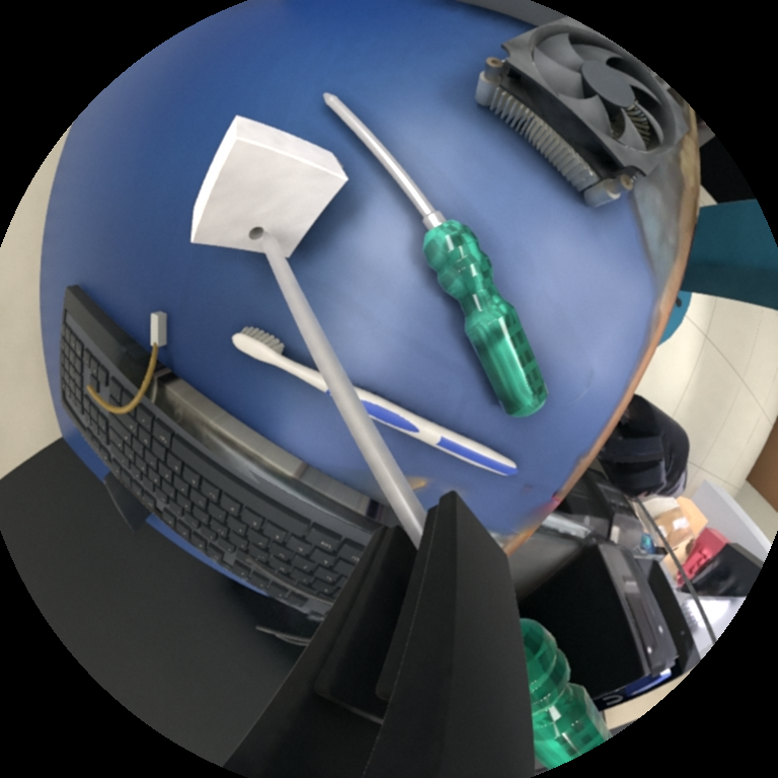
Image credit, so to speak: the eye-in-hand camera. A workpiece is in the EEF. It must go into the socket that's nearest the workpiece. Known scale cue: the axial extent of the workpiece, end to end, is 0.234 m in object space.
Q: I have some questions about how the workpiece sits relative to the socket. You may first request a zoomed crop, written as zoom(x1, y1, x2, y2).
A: zoom(210, 180, 320, 290)
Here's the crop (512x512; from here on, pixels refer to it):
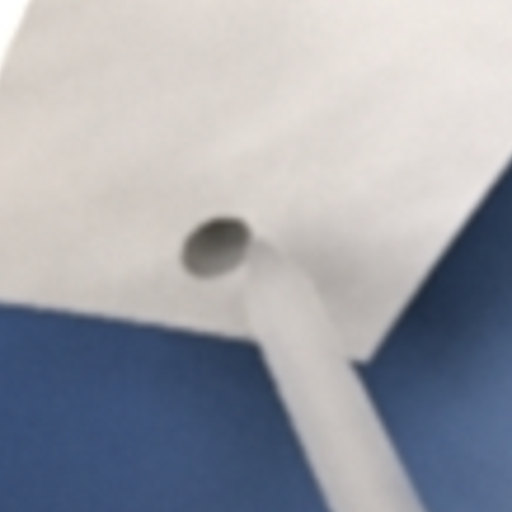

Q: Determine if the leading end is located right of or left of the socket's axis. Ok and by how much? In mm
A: right, 3 mm

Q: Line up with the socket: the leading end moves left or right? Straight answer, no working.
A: left

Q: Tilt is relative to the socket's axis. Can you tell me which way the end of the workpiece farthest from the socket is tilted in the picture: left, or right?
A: Right

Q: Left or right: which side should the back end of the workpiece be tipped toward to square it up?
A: Left

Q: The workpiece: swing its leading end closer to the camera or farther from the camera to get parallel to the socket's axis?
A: closer

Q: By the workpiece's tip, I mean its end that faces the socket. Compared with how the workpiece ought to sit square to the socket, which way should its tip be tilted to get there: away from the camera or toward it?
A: Toward it
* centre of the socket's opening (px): [216, 248]
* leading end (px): [255, 246]
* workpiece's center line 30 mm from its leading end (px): [344, 427]
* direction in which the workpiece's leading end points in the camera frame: [-0.50, -0.80, 0.33]
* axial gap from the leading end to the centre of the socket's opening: 2 mm
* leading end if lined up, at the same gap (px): [218, 258]
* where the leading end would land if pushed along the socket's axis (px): [253, 236]
